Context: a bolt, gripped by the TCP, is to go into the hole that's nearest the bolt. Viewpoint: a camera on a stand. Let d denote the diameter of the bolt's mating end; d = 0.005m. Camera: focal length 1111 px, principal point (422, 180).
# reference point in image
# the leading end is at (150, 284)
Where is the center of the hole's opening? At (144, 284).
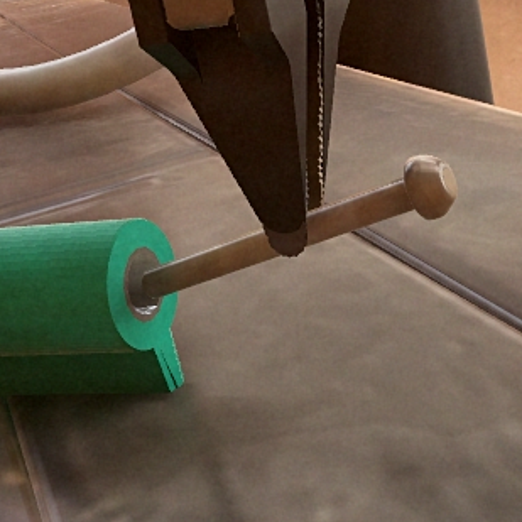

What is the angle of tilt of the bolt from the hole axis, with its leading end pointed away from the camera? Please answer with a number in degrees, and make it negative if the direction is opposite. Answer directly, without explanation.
7
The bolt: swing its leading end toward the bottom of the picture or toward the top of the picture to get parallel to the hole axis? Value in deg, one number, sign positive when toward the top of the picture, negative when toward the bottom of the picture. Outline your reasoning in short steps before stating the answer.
Leading end at (150, 284)
50 mm back along its center line: (422, 188)
If it were straight, that would be at (449, 269)
The difference has a component of 80.3 px toward the top of the picture
At about 6.91 px/mm, that's 80.3 / 6.91 = 11.6 mm
Its rear end leans asin(11.6 / 50) = 13° that way, so its leading end points toward the bottom of the picture
=> 13
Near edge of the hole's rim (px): (127, 285)
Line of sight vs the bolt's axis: 53°
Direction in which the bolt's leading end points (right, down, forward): [-0.87, 0.31, 0.38]
